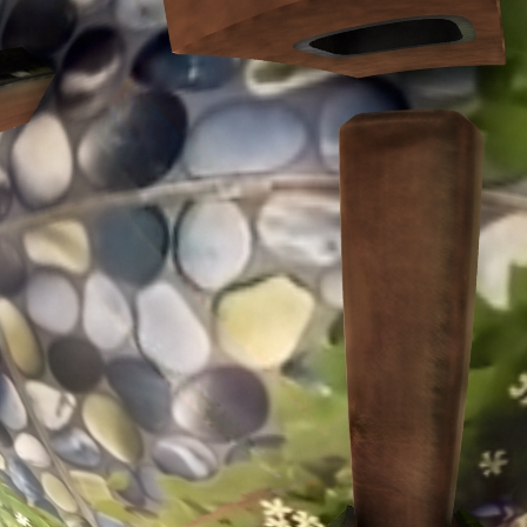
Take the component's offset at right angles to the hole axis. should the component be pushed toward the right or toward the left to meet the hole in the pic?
toward the left

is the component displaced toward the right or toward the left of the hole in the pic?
toward the right

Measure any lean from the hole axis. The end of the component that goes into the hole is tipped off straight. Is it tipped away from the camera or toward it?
away

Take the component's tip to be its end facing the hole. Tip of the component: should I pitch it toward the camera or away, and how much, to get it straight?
Toward, 9.5°

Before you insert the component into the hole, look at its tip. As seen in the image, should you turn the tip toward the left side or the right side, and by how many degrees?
The left side, 6.7 degrees

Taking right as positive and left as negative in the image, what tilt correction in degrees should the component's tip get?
-6.7°

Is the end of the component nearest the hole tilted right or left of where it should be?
right
